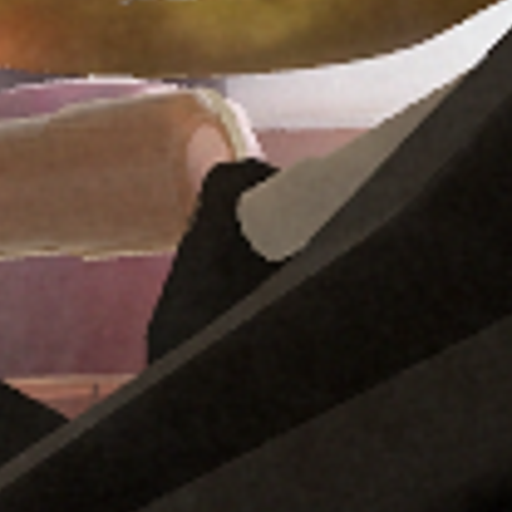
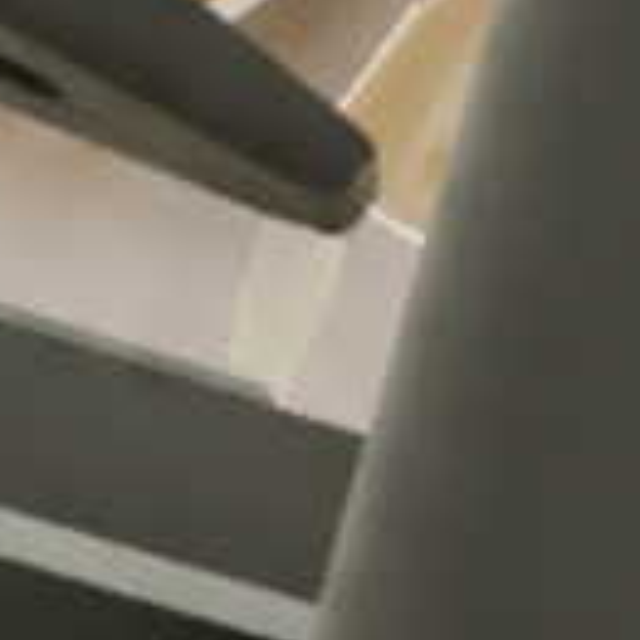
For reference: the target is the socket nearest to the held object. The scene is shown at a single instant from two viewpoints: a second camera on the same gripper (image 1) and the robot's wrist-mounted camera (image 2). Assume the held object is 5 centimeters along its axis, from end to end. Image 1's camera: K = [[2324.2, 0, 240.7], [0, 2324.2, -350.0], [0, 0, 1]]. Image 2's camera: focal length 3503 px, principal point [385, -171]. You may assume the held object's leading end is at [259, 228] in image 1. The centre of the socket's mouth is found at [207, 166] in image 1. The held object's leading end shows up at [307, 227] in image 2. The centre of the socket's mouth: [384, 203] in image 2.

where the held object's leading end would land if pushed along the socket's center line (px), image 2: [345, 169]

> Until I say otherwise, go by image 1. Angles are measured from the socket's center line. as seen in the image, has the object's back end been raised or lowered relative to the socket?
it's been raised.

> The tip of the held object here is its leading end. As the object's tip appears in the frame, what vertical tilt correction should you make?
Tip tilted up
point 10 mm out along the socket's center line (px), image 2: [271, 375]

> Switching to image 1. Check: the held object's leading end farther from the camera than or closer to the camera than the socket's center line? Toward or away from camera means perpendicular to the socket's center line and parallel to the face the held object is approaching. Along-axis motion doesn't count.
closer

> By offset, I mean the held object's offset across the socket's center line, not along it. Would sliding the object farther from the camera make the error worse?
No
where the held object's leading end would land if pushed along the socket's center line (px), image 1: [209, 236]
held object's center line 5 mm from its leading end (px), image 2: [274, 326]
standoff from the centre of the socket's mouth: 3 mm
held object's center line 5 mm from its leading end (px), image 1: [325, 188]
